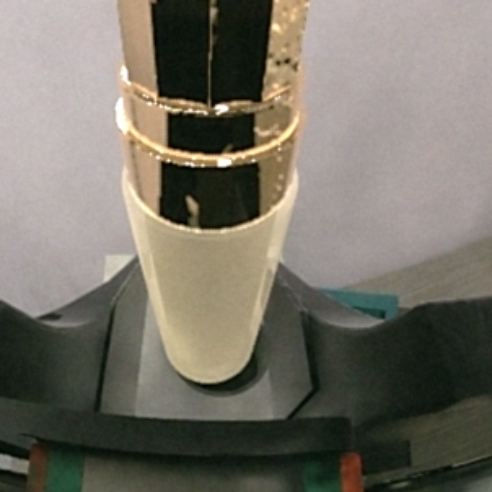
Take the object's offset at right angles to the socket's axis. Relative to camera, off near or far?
Far

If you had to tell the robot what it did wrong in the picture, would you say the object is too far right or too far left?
I'd say it's too far left.

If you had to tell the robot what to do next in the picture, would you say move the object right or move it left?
I'd say move it right.
